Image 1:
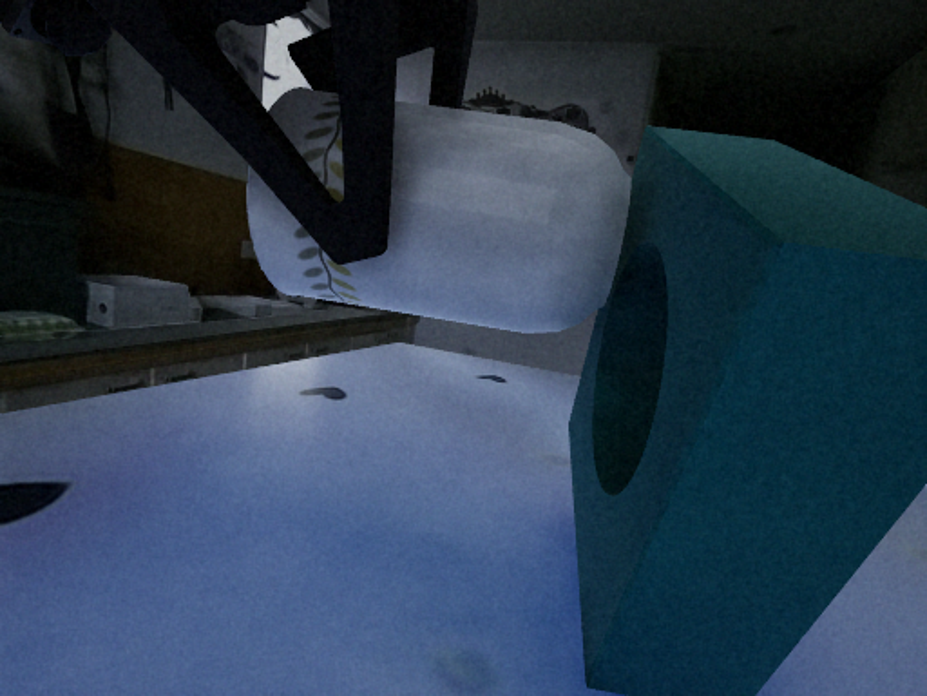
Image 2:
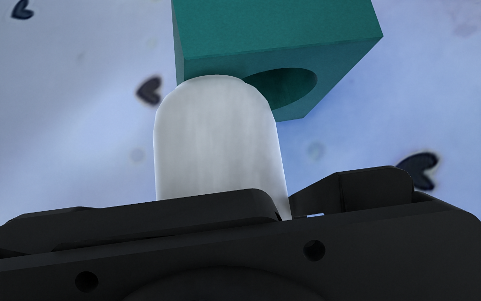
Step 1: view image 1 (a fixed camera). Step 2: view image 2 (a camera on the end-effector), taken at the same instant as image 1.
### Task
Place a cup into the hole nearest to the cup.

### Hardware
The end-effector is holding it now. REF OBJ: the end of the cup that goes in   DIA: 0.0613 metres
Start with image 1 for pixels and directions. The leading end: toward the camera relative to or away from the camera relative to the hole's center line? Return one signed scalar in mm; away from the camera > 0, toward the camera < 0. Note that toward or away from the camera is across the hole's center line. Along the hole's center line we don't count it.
24.1
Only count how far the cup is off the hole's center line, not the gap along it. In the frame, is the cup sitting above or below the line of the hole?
Above
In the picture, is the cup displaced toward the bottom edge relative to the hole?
No
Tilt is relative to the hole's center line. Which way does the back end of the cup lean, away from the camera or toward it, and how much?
Away from the camera, 5 degrees.
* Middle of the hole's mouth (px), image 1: (622, 367)
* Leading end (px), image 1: (614, 243)
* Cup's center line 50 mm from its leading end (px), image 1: (449, 219)
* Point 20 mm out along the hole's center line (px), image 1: (544, 356)
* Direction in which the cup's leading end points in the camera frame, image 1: [0.97, 0.18, -0.14]
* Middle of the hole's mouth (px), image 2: (265, 94)
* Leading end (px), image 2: (210, 91)
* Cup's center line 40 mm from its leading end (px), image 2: (219, 166)
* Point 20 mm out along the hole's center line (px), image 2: (273, 125)
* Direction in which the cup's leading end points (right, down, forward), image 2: [-0.13, -0.97, 0.23]
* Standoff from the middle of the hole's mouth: 2.6 mm
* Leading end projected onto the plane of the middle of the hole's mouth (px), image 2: (209, 87)
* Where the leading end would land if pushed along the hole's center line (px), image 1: (623, 244)
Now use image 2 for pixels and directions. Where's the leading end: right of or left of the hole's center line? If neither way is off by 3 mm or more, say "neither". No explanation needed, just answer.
Left
